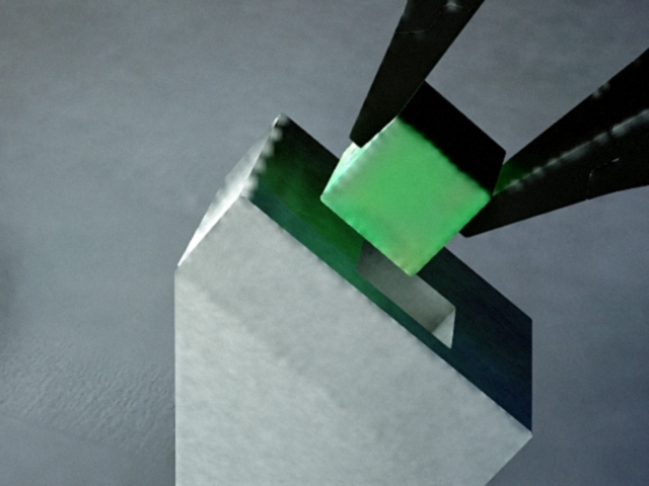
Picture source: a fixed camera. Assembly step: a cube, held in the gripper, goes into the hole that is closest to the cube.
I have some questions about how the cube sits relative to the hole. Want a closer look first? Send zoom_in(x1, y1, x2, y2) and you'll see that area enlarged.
zoom_in(190, 70, 520, 400)
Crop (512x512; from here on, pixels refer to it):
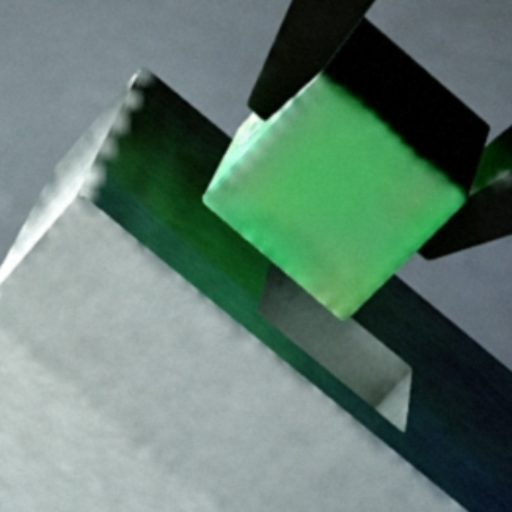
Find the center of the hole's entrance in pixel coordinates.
[337, 341]
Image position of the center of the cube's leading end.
[289, 224]
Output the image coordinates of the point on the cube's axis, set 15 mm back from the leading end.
[355, 156]
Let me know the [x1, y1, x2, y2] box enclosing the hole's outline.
[256, 252, 412, 434]
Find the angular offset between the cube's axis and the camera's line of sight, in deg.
65
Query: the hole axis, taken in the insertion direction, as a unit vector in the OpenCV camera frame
[-0.63, 0.71, 0.30]
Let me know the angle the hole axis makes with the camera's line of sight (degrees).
73
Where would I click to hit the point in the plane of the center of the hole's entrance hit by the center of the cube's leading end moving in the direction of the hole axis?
[248, 269]
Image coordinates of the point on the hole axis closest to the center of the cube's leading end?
[377, 296]
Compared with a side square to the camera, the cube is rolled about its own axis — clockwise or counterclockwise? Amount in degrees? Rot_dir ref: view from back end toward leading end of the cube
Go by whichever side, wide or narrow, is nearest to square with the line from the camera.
9° counterclockwise
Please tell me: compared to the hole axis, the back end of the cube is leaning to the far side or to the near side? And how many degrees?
9° to the near side
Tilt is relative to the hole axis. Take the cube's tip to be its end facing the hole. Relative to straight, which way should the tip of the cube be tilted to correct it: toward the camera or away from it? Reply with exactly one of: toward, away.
toward
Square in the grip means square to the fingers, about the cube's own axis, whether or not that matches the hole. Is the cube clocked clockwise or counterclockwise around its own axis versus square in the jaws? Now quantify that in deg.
0°
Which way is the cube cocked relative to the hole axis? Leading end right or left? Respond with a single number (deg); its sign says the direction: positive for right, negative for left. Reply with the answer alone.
-2
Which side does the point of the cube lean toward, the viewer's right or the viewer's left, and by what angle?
The viewer's left, 2°
